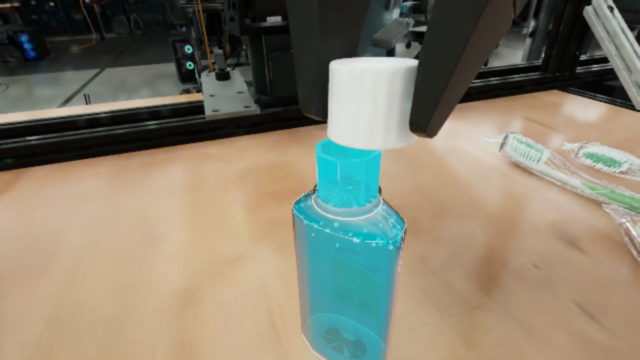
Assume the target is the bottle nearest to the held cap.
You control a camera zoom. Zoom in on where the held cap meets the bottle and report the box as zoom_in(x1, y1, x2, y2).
zoom_in(280, 30, 470, 220)
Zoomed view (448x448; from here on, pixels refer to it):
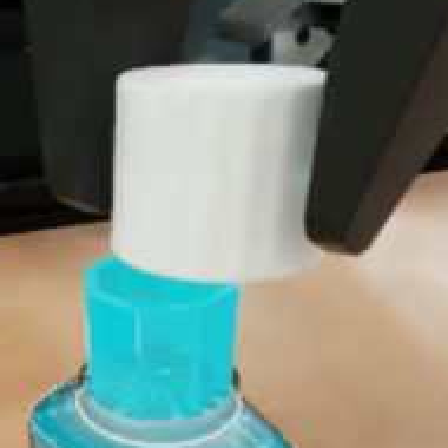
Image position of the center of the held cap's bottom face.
(215, 247)
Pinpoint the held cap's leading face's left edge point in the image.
(111, 245)
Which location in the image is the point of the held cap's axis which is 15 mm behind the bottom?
(223, 107)
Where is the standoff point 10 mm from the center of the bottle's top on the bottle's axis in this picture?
(160, 192)
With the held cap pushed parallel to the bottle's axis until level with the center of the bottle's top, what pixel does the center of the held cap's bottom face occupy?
(213, 278)
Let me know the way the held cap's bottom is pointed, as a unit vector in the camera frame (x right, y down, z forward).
[0.01, 0.90, 0.43]
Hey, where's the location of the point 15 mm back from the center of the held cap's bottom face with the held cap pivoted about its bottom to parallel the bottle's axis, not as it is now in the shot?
(223, 109)
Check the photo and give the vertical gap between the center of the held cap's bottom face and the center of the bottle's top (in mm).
4 mm
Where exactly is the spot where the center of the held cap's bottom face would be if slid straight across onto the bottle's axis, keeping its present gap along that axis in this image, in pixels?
(159, 247)
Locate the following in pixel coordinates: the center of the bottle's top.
(159, 277)
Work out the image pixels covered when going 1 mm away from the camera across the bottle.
3.7
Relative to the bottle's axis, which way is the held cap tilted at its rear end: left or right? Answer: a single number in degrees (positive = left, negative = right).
0.0
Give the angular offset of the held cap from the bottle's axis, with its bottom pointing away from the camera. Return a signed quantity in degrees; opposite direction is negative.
-5.1
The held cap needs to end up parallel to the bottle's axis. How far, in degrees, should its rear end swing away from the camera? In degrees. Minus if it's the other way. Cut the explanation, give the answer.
-5.1
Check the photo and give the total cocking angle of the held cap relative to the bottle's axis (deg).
5.1°
